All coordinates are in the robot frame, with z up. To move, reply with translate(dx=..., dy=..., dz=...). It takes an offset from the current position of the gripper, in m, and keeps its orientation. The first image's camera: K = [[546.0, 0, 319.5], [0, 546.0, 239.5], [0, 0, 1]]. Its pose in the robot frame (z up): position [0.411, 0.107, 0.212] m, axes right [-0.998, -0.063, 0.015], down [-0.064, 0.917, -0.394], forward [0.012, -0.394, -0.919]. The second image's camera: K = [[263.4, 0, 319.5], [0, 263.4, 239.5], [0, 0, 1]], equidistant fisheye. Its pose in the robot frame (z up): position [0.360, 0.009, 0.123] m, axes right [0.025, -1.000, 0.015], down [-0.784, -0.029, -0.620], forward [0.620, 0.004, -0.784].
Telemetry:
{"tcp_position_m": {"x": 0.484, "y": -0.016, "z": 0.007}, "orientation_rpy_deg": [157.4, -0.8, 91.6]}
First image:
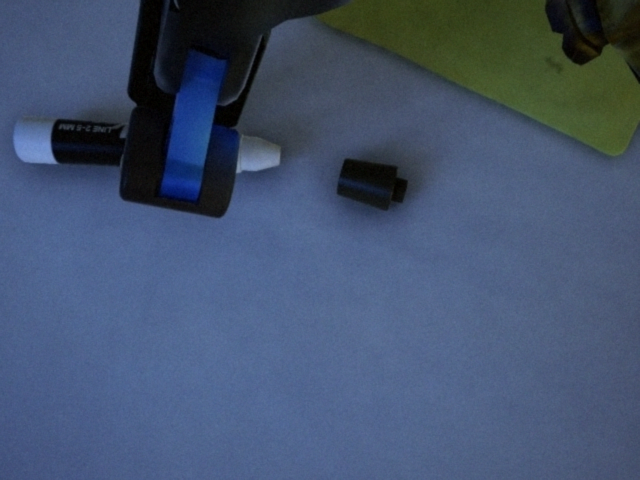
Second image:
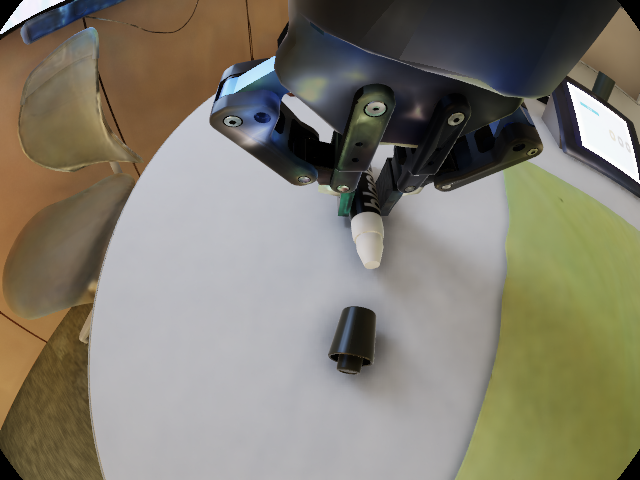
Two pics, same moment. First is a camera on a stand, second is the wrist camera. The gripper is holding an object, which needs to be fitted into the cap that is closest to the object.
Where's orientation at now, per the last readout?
[157.4, -0.8, 91.6]
